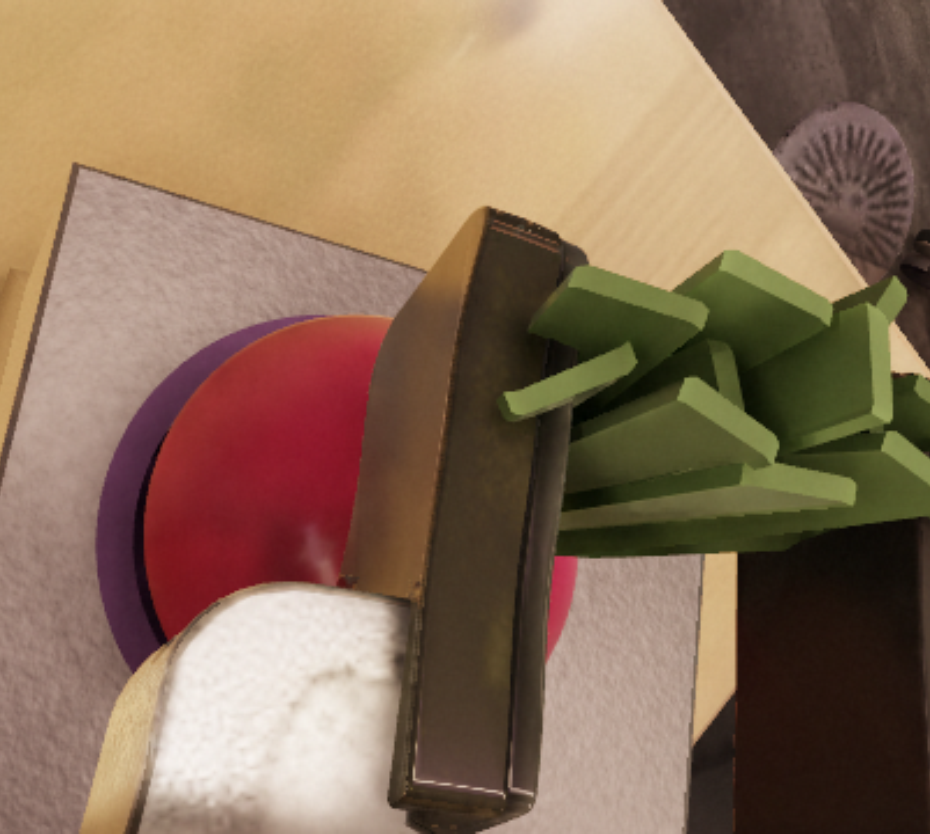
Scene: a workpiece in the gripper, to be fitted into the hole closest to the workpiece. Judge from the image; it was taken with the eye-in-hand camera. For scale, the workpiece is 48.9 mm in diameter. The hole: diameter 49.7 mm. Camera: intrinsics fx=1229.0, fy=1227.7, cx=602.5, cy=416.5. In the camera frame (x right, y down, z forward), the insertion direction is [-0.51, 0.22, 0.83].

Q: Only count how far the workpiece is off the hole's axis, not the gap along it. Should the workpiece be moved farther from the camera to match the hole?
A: Yes

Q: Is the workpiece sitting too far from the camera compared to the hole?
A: No

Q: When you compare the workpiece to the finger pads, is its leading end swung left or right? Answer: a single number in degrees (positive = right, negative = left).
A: -2

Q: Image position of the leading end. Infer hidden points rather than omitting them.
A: (377, 534)

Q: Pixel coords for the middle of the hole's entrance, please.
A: (347, 540)

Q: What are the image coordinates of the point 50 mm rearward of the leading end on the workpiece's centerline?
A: (612, 448)

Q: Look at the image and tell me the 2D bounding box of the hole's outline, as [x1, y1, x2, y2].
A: [134, 344, 528, 749]

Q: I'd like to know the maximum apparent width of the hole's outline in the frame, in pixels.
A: 407 px

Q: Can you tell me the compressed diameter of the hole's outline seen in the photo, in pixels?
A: 392 px

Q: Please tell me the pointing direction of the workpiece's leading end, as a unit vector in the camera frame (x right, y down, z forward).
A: [-0.50, 0.21, 0.84]

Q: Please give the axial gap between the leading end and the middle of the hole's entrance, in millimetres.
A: 17.9 mm

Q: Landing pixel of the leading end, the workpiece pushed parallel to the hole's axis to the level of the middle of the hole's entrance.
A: (325, 554)

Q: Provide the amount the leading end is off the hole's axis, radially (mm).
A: 3.3 mm
